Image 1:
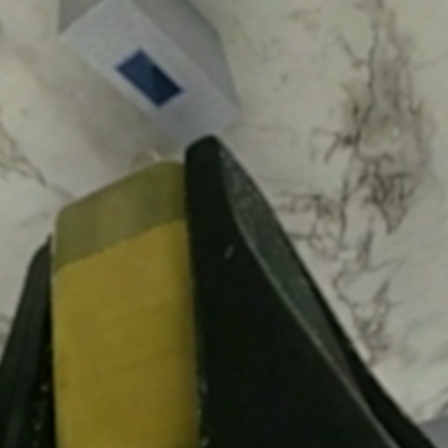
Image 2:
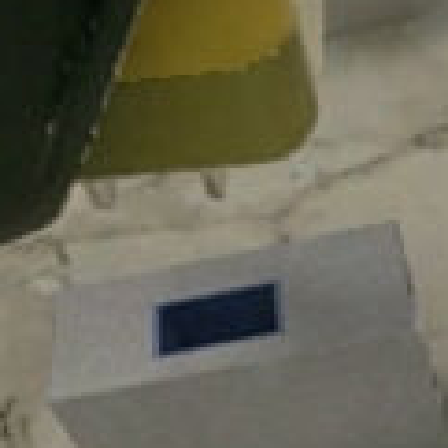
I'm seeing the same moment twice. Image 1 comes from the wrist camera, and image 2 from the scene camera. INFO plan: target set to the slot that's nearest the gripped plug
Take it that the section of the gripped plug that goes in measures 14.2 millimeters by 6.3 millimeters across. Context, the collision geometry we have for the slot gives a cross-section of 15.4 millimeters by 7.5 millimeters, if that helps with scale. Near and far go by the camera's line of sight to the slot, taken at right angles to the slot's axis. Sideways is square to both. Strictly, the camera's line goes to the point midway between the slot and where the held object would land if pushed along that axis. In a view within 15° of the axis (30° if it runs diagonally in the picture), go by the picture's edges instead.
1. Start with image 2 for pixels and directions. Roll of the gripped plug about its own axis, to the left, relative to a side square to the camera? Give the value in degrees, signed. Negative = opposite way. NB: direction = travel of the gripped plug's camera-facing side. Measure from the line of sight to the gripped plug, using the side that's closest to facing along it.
24.2

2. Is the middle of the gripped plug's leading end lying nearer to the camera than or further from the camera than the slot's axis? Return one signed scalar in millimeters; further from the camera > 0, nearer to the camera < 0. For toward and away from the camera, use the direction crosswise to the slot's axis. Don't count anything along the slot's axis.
-1.8

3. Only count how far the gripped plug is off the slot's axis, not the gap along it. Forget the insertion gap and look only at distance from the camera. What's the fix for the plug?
Move it away from the camera.

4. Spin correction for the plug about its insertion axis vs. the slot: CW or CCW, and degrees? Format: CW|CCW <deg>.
CCW 7.7

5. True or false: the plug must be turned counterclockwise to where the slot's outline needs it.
True
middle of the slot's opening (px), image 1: (149, 79)
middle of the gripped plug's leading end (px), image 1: (160, 171)
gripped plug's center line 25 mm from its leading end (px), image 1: (175, 278)
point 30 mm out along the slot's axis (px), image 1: (164, 176)
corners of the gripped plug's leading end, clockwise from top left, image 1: (129, 156), (153, 145), (188, 185), (166, 195)
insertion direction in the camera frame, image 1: [-0.12, -0.72, 0.68]
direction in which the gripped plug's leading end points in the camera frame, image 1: [-0.12, -0.74, 0.66]
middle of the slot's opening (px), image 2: (216, 318)
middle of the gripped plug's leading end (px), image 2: (165, 192)
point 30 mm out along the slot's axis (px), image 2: (145, 164)
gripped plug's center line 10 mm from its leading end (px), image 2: (139, 131)
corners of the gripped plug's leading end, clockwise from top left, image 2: (107, 179), (229, 167), (226, 205), (99, 217)
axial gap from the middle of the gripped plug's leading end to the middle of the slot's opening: 26.7 mm
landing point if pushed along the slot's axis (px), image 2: (226, 327)
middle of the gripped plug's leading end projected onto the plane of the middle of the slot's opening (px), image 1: (147, 86)

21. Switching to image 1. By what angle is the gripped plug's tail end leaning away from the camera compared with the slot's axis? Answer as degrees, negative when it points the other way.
1.5
